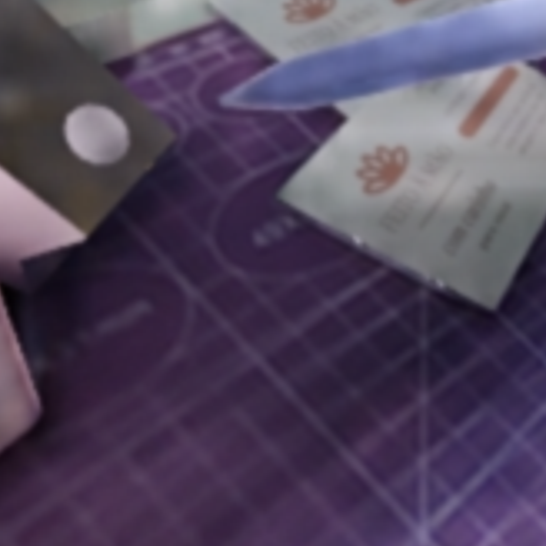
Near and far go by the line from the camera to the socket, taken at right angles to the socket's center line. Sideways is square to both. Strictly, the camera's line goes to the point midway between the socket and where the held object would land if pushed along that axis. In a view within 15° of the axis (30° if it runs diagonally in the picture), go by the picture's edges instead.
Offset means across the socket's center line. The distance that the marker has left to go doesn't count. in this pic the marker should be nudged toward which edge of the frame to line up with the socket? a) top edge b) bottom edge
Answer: a
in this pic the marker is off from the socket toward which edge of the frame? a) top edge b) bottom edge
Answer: b
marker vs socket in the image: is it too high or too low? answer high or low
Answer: low
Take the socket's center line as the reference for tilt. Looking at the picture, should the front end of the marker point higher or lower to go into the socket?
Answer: lower
